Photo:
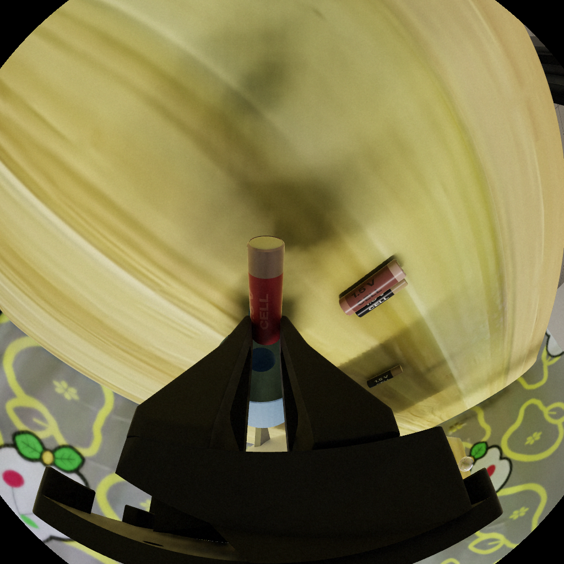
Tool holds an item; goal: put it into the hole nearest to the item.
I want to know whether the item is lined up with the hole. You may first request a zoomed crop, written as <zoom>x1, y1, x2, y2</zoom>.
<zoom>170, 250, 370, 450</zoom>
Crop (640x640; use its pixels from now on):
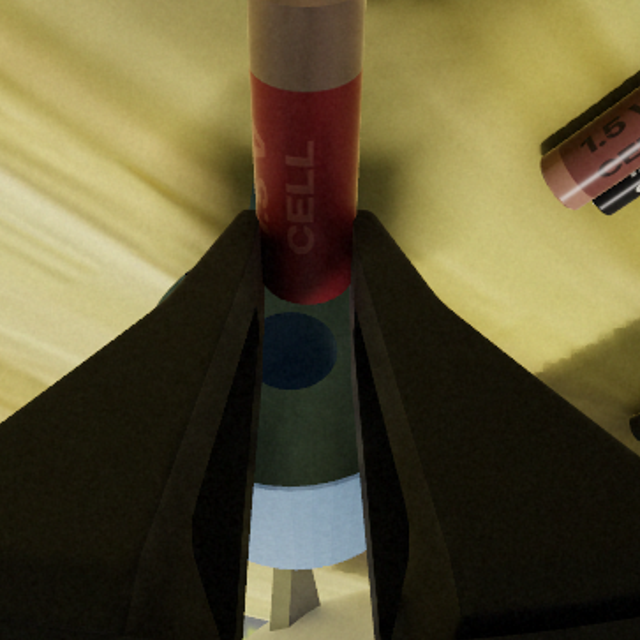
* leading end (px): (307, 277)
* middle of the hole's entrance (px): (290, 349)
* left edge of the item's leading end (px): (262, 278)
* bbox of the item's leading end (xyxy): [262, 247, 351, 311]
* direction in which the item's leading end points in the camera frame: [-0.04, 0.84, 0.55]
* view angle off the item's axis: 44 degrees
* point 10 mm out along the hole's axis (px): (289, 318)
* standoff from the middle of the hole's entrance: 23.8 mm

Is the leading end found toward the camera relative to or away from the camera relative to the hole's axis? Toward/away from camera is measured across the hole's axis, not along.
toward

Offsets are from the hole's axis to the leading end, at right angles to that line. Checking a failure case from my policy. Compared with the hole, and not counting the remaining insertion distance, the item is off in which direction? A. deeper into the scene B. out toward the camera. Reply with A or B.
B

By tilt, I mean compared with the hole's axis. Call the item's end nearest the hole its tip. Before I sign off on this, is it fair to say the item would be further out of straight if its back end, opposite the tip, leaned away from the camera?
Yes
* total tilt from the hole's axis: 6 degrees
